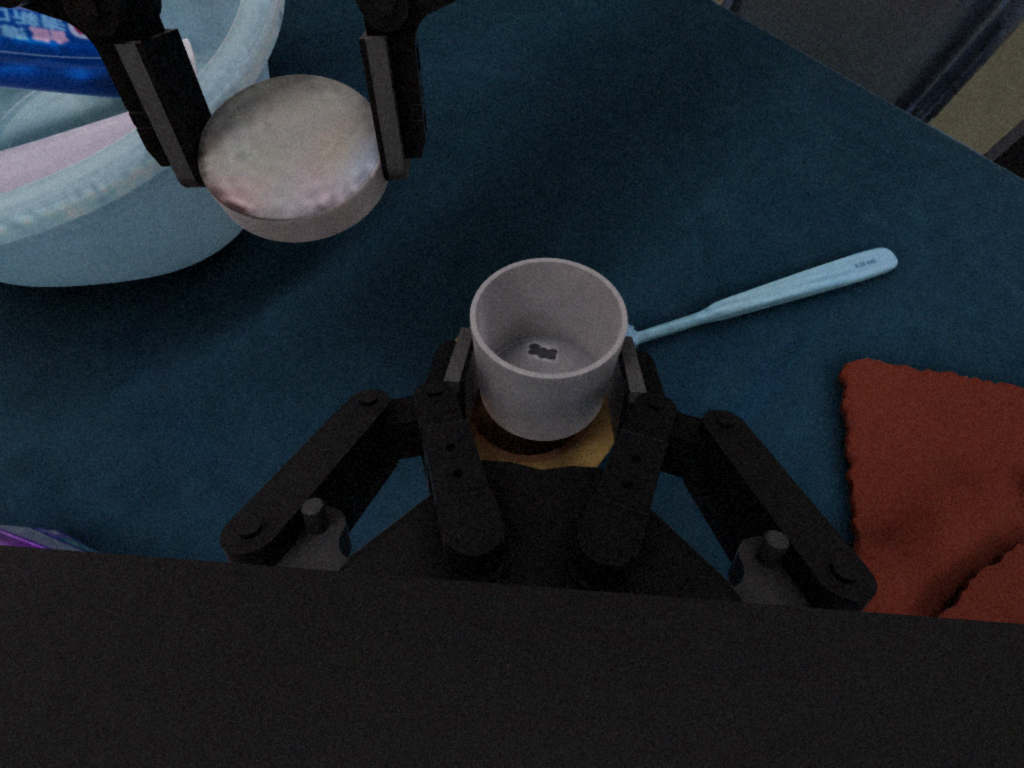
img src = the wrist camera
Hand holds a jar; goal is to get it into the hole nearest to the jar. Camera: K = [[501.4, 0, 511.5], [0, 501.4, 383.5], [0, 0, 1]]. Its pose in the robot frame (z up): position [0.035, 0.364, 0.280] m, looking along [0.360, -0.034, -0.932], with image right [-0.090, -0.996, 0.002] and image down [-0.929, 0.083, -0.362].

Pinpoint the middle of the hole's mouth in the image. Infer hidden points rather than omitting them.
[527, 394]
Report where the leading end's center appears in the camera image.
[541, 387]
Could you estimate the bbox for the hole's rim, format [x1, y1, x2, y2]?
[465, 338, 589, 455]
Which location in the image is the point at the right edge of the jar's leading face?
[602, 394]
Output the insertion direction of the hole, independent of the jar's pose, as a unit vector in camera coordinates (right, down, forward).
[0.00, 0.36, 0.93]
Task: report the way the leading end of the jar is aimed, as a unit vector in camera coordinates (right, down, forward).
[0.00, 0.54, 0.84]
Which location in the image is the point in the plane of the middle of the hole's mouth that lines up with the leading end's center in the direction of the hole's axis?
[540, 394]
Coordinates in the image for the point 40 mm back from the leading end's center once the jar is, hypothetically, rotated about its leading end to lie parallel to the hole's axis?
[548, 343]
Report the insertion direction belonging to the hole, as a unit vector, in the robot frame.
[0.00, 0.00, -1.00]
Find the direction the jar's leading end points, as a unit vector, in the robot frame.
[-0.20, 0.02, -0.98]
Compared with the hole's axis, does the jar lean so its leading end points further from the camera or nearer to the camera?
nearer
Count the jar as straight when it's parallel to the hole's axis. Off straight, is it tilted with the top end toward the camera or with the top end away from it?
Top away
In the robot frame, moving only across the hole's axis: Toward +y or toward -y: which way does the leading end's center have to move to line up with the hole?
+y
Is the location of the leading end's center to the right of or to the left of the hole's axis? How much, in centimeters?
right, 0.53 cm
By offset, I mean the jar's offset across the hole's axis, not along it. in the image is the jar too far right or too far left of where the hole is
too far right
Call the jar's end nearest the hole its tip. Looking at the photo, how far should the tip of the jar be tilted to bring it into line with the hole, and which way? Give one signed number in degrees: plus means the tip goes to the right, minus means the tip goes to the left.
-2°
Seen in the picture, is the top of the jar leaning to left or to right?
left
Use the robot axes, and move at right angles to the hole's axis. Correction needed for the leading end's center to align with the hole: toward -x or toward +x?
+x
